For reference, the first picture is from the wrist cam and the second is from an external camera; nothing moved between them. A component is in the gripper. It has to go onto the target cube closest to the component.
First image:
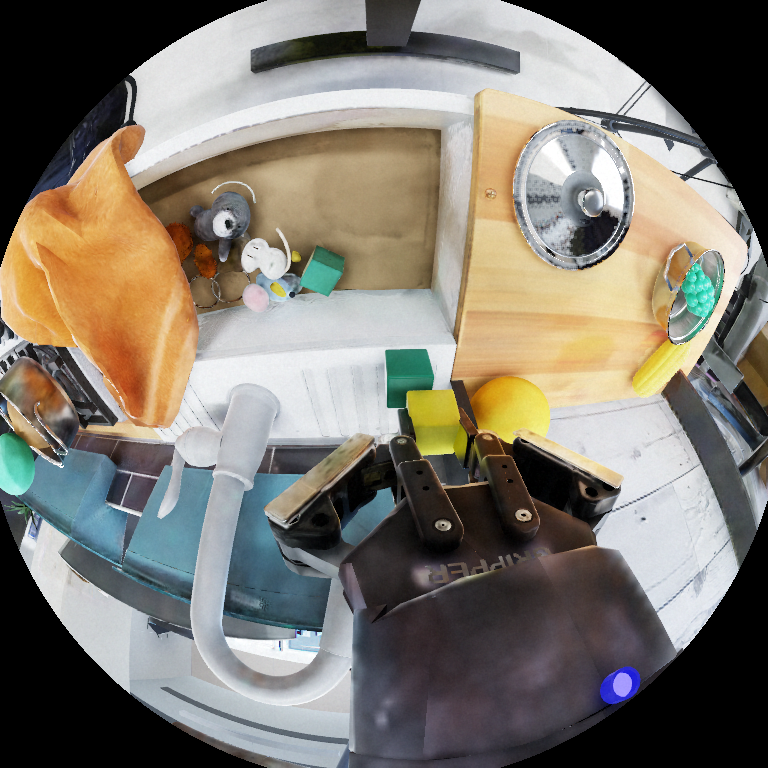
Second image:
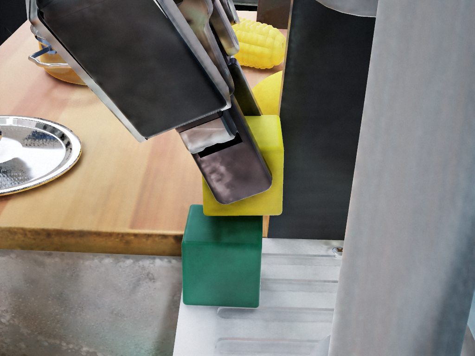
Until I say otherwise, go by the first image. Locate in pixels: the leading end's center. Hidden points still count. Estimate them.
x=428, y=405
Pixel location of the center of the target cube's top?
x=410, y=394
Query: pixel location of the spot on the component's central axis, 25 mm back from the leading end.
x=433, y=436
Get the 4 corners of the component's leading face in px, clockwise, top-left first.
x=406, y=389, x=453, y=388, x=447, y=419, x=405, y=421
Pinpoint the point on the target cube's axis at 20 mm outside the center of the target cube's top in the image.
x=413, y=418
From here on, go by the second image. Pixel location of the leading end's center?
x=242, y=196
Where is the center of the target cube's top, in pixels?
x=224, y=222
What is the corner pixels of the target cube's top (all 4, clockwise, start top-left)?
x=190, y=201, x=263, y=205, x=262, y=246, x=181, y=241
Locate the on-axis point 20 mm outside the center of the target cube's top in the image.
x=226, y=176
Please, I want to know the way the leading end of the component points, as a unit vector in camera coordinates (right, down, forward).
[0.02, 0.86, 0.50]
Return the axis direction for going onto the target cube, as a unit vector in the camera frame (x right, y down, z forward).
[-0.04, 0.88, 0.47]
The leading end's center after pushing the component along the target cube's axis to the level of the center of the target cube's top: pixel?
x=241, y=207
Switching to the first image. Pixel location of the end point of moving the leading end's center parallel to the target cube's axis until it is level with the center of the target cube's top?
x=427, y=399
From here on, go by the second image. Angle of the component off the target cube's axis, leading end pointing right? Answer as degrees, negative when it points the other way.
3
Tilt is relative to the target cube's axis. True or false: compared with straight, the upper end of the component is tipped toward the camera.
True
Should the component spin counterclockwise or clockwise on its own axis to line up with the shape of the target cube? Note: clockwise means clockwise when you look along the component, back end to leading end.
Clockwise
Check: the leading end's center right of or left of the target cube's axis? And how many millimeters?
Right, 6.5 mm
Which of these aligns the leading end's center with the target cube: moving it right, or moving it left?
Left
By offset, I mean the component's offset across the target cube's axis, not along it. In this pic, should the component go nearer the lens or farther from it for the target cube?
Nearer
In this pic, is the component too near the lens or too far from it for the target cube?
Too far
